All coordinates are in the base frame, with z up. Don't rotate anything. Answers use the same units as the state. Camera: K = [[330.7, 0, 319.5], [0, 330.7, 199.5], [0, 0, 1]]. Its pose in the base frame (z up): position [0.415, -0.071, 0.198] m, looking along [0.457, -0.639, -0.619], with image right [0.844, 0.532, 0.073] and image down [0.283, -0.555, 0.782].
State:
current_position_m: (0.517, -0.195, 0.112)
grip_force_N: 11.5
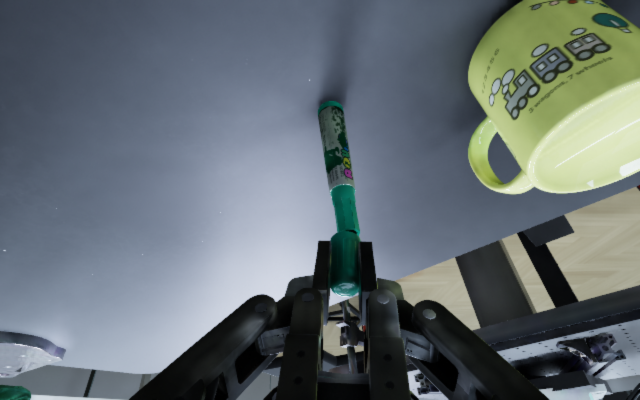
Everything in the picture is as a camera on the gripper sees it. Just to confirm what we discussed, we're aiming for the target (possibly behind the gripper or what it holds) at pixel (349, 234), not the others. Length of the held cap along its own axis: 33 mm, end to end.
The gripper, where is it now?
(0.517, -0.195, 0.112)

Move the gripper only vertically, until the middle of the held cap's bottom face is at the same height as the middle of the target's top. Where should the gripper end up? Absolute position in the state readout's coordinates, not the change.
(0.517, -0.195, 0.107)

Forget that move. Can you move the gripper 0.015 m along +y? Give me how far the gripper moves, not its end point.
(0.000, 0.015, 0.000)
